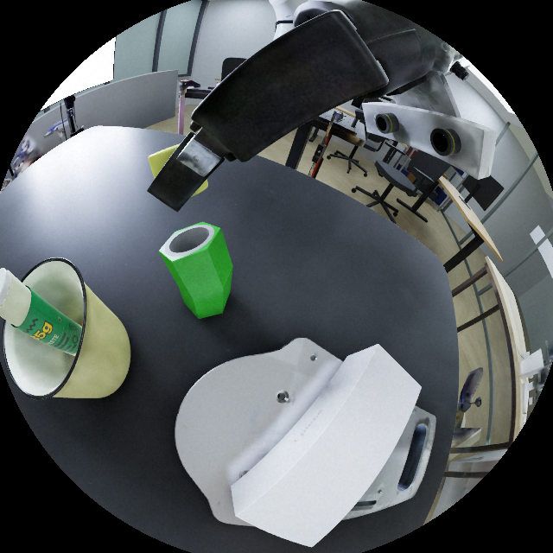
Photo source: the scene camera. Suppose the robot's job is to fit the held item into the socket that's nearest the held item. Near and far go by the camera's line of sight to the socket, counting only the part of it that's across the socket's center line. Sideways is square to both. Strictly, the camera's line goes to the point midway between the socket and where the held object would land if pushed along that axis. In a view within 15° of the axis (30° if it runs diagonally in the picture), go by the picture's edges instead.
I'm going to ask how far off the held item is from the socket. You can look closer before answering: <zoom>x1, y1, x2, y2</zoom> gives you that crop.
<zoom>80, 110, 270, 300</zoom>
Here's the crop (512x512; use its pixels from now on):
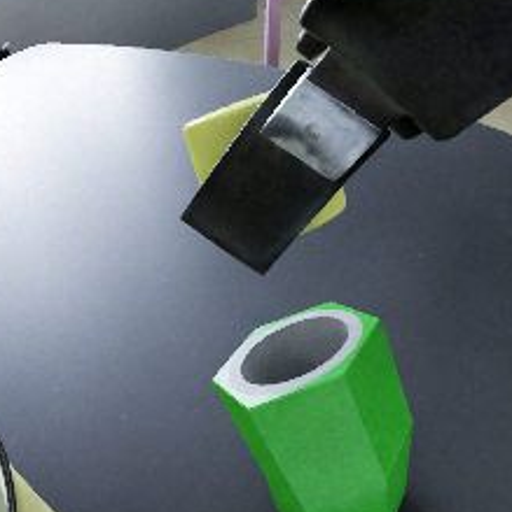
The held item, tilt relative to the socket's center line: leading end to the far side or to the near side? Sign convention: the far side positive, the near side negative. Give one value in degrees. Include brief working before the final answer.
If it were straight, the held item would be seen about 76° from end-on
It's seen about 75° from end-on
Its tail end leans 76 - 75 = 1° to the near side, so its leading end points to the far side
So: +1
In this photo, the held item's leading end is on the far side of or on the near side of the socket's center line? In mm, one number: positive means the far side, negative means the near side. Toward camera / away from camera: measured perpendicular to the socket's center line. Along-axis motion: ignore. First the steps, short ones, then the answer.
Leading end at (283, 222), socket at (293, 348)
Gap along the axis ≈ 34.3 mm
Pushed straight in, it lands at (325, 344)
Its miss has a component of 9.0 px to the near side
Scale that way ≈ 1.73 px/mm
Offset = 9.0 / 1.73 = 5.2 mm
So: -5.2
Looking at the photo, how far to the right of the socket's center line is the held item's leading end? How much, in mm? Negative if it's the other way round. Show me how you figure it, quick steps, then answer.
Leading end at (283, 222), socket at (293, 348)
Gap along the axis ≈ 34.3 mm
Pushed straight in, it lands at (325, 344)
Its miss has a component of 31.7 px right
Scale that way ≈ 3.82 px/mm
Offset = 31.7 / 3.82 = 8.3 mm
So: +8.3
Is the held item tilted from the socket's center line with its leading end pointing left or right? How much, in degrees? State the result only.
0°
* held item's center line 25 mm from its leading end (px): (253, 120)
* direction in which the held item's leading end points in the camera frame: [0.08, 0.70, 0.71]
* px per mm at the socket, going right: 3.8
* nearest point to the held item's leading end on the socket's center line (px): (248, 230)
